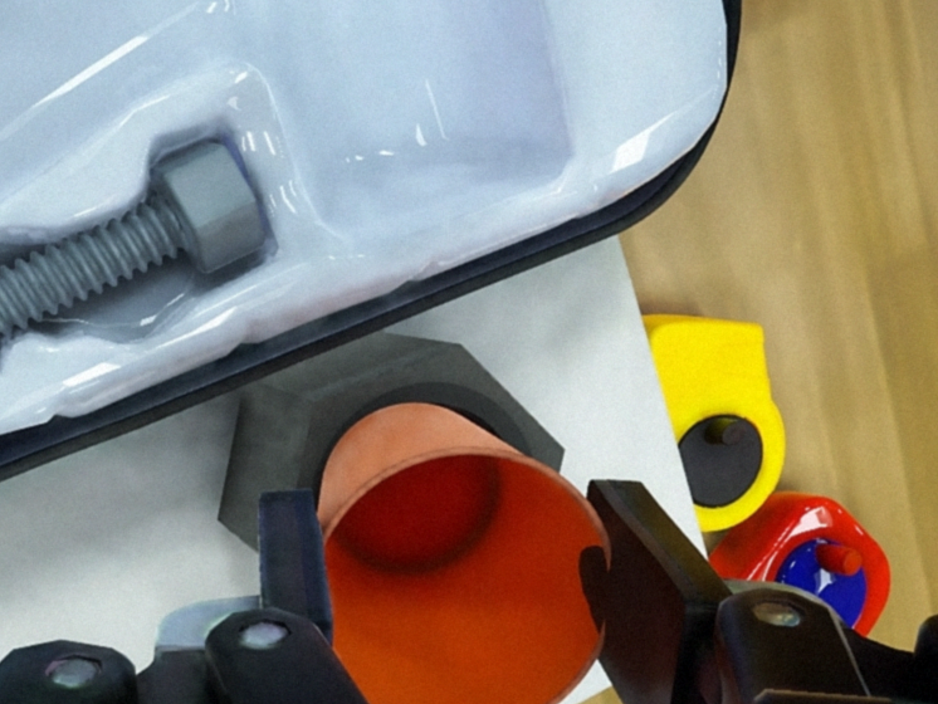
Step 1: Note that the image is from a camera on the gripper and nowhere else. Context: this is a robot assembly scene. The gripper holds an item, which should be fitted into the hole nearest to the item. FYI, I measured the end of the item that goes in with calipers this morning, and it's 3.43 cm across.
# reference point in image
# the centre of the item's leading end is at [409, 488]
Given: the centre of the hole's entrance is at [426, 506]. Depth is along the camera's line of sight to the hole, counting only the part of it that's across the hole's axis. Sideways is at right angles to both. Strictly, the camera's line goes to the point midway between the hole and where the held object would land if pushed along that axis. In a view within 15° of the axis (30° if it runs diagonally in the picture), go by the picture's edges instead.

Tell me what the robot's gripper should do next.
Swing the item's tail end 12° toward the top of the picture and 12° further from the camera, pivoting on its leading end. Shift the item 1.7 mm toward the bottom of the picture and 7.7 mm further from the camera. Then guide it straight in.

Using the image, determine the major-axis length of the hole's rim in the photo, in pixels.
208 px

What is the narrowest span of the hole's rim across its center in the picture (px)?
185 px

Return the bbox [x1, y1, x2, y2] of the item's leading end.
[320, 401, 497, 572]

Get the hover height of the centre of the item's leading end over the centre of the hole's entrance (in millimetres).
6.8 mm

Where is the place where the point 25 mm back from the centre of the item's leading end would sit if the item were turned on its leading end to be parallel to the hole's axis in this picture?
[475, 517]

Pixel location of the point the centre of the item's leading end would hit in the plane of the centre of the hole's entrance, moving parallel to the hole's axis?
[393, 481]
